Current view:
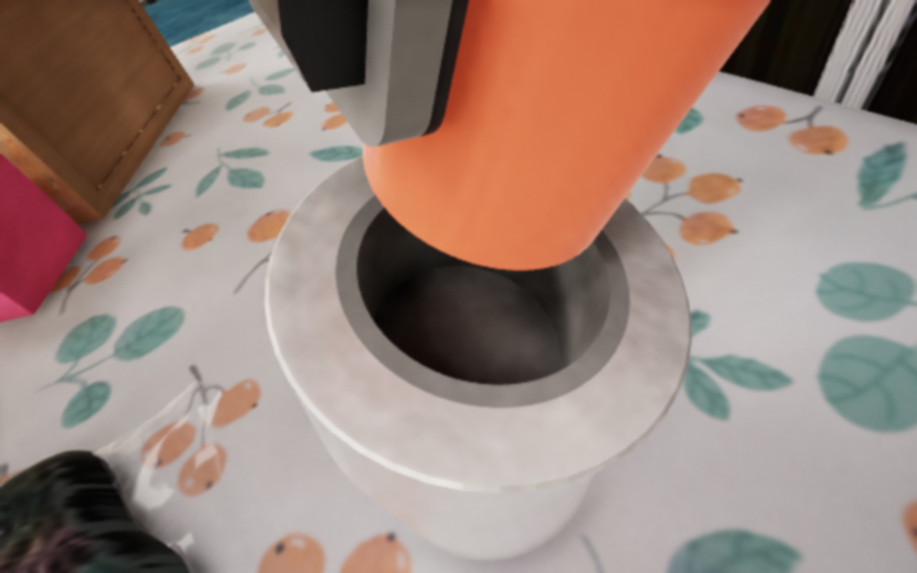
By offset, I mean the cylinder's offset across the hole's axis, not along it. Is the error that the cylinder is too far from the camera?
Yes
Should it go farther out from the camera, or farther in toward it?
Farther in toward the camera, 10.9 mm.
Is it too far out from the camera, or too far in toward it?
Too far out from the camera, 10.9 mm.
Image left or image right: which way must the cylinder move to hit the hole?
Image right
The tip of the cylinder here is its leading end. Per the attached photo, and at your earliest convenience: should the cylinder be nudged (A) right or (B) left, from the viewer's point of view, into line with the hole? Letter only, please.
A
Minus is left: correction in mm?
3.5 mm
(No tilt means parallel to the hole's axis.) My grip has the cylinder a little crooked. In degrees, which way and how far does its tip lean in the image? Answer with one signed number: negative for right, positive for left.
7°
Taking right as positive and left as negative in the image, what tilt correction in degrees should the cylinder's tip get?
7°
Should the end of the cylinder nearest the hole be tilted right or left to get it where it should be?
right
